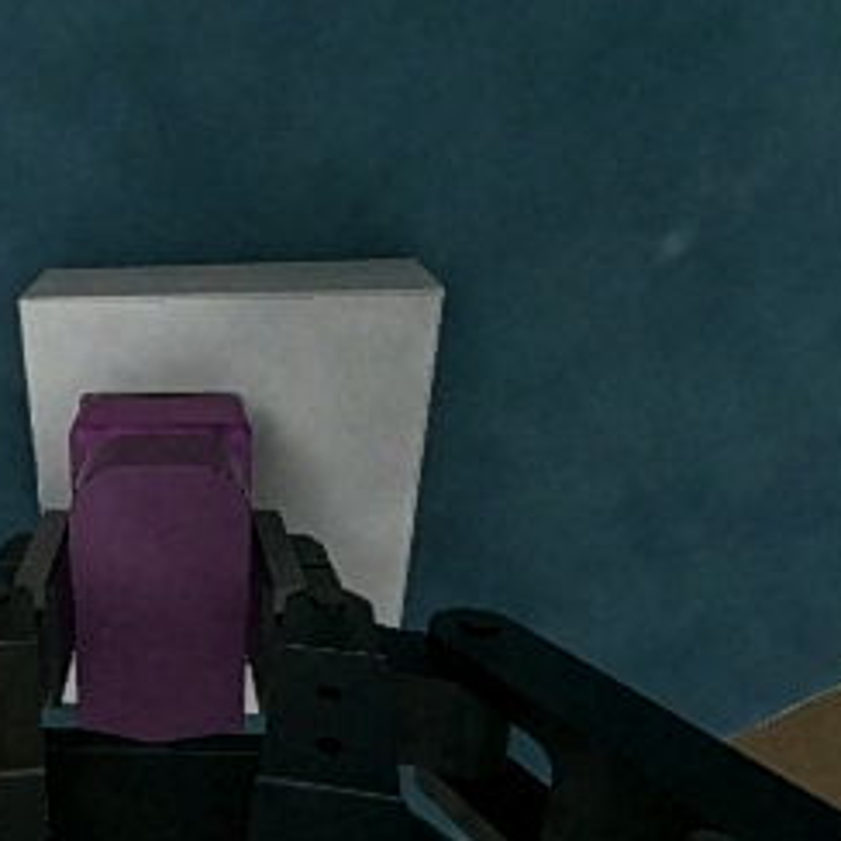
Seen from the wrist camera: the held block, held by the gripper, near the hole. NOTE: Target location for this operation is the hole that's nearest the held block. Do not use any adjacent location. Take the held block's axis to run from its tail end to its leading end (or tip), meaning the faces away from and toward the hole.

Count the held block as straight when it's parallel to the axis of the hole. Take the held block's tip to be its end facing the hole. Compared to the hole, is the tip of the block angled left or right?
Left.
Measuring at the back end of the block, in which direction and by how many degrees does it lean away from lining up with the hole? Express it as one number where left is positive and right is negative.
-4°
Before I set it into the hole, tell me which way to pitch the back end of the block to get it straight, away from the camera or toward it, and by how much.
Away from the camera by 8°
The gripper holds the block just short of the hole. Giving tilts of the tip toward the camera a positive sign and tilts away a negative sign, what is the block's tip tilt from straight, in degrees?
-8°
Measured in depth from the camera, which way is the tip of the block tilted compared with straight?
Away from the camera
